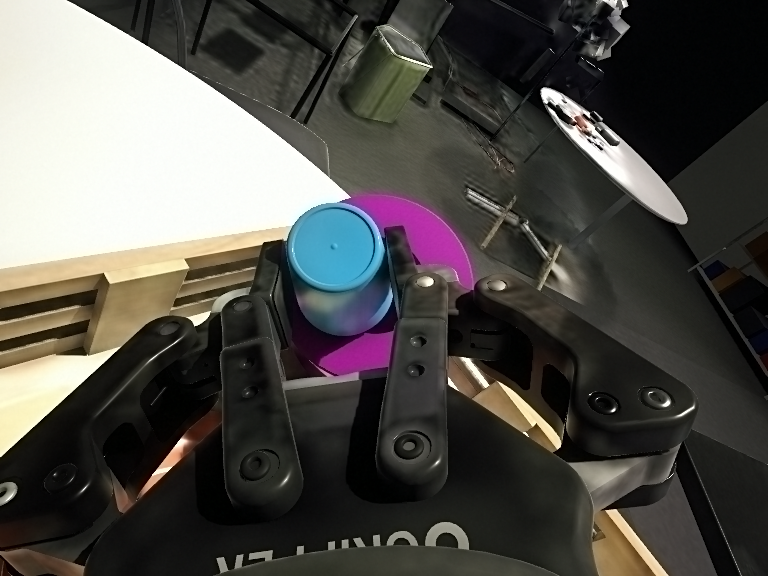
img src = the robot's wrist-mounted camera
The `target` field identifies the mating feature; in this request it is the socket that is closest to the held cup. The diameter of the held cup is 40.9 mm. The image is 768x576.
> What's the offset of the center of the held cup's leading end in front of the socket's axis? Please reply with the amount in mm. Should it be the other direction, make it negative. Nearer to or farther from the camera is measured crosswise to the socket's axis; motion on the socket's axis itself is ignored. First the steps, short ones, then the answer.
Leading end at [345, 288], socket at [375, 283]
Gap along the axis ≈ 3.3 mm
Pushed straight in, it lands at [345, 290]
Its miss has a component of 3.2 px toward the viewer
Scale that way ≈ 2.24 px/mm
Offset = 3.2 / 2.24 = 1.4 mm
Final answer: 1.4
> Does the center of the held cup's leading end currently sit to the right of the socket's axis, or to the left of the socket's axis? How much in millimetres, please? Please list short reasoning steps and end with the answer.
Leading end at [345, 288], socket at [375, 283]
Gap along the axis ≈ 3.3 mm
Pushed straight in, it lands at [345, 290]
Its miss has a component of 30.5 px to the left
Scale that way ≈ 2.33 px/mm
Offset = 30.5 / 2.33 = 13.1 mm
Final answer: 13.1 mm left
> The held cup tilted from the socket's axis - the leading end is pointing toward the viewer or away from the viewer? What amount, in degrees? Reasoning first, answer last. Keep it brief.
If it were straight, the held cup would be seen about 16° from end-on
It's seen about 15° from end-on
Its back end leans 16 - 15 = 1° toward the viewer, so its leading end points away from the viewer
Final answer: 1° away
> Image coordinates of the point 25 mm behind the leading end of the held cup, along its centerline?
[340, 271]
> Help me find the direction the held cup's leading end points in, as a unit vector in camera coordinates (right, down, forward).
[-0.01, 0.25, 0.97]
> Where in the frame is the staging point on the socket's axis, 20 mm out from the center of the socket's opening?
[375, 269]
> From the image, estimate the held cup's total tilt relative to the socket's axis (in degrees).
1
